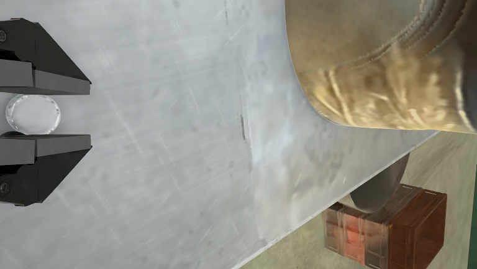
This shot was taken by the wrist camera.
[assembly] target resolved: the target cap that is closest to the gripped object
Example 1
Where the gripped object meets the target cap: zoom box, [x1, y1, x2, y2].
[0, 70, 100, 170]
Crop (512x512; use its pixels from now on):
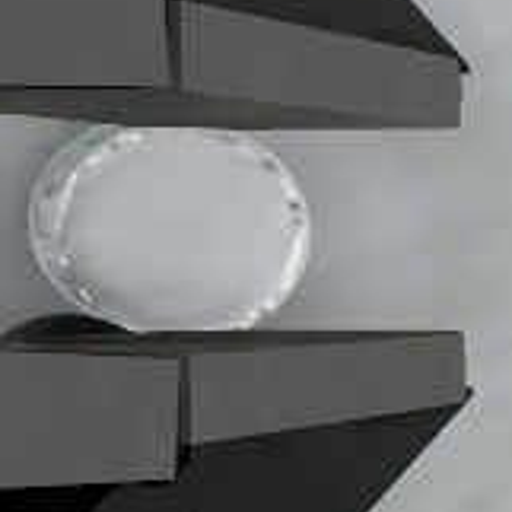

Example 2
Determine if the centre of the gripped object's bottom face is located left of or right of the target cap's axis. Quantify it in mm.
1 mm right

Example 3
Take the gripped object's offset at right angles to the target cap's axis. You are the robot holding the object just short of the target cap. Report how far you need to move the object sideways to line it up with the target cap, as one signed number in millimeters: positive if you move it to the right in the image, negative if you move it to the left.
-1 mm

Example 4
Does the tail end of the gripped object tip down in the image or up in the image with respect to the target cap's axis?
Up

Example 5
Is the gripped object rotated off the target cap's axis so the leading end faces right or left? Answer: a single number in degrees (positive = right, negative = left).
17

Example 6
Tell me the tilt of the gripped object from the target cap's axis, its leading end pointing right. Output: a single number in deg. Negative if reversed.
17

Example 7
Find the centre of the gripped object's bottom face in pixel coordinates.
(188, 230)

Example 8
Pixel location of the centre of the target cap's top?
(160, 225)

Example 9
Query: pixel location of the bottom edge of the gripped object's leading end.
(199, 339)

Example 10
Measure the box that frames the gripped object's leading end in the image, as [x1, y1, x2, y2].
[58, 120, 310, 339]

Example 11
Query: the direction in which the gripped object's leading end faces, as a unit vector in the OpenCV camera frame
[-0.43, -0.08, 0.90]

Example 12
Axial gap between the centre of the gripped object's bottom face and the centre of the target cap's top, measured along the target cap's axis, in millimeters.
Can't tell exactly when looking along the axis: probably 2 to 22 mm. A look from the side would help.

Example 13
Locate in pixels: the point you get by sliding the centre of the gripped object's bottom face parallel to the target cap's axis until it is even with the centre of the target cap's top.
(170, 224)

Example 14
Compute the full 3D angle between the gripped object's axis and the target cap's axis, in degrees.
18
